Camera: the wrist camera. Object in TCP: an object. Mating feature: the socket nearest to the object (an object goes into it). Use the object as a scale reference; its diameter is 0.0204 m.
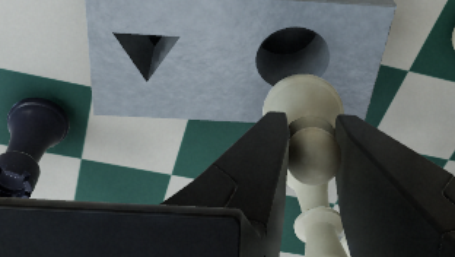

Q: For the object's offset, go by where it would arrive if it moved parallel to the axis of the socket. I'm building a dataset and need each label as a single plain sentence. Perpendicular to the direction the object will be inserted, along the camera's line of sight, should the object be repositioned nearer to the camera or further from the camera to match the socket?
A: It should be repositioned nearer to the camera.
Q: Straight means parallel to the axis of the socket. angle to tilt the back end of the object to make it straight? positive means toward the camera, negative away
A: -19°
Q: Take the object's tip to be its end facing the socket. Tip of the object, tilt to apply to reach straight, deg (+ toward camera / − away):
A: 19°
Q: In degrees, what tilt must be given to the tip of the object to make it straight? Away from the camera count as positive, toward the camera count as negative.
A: -19°
